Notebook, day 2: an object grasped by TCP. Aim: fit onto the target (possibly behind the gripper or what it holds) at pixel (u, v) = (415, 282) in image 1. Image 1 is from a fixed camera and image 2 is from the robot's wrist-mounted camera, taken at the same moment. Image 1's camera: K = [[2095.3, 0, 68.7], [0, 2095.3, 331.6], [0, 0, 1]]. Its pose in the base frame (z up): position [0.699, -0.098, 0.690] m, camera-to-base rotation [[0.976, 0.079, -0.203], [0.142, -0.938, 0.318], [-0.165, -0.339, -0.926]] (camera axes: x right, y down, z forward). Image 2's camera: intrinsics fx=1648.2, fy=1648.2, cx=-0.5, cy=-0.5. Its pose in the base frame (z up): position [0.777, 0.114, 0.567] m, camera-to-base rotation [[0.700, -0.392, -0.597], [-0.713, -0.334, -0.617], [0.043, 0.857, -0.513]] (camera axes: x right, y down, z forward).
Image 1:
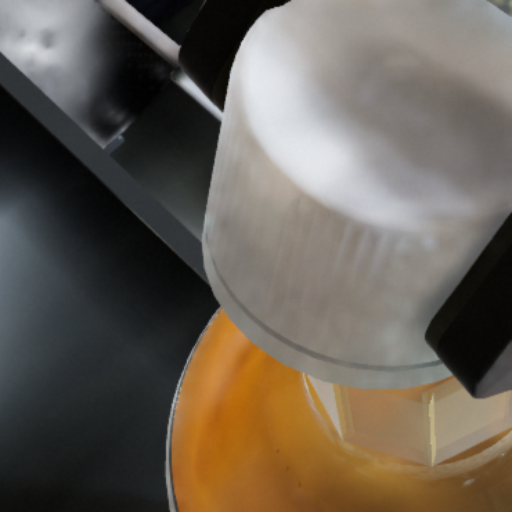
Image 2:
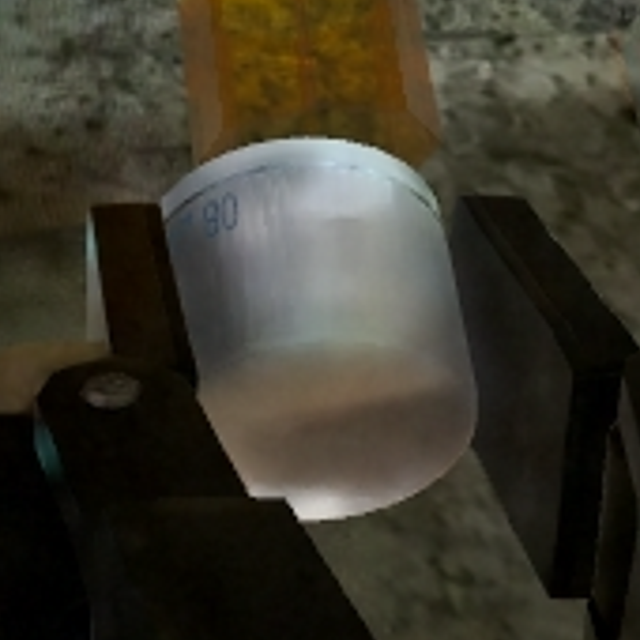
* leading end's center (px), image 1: (360, 257)
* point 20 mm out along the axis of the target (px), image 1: (412, 202)
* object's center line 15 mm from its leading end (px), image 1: (389, 160)
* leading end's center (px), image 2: (291, 240)
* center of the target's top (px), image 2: (317, 158)
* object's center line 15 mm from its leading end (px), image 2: (309, 357)
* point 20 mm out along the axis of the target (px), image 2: (345, 342)
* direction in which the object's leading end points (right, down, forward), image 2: [0.02, -0.65, 0.76]
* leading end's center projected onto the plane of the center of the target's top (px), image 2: (282, 176)
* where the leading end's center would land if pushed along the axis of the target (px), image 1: (363, 285)
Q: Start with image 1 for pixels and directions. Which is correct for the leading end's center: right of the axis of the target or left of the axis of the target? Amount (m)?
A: 0.0052 m left
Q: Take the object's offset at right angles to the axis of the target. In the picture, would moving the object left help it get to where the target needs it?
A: No
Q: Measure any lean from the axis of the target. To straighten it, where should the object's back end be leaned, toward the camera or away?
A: It should be leaned toward the camera.
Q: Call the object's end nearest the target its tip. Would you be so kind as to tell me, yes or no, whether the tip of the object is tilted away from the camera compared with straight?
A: No
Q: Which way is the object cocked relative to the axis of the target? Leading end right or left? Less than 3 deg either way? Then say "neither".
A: left
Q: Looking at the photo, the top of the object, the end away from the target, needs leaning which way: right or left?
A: left
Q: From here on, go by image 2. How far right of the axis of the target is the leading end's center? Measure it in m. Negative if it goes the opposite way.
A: -0.0039
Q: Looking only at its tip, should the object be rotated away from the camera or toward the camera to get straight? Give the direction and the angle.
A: Toward the camera, 19°
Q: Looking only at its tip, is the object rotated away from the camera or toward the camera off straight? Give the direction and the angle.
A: Away from the camera, 19°
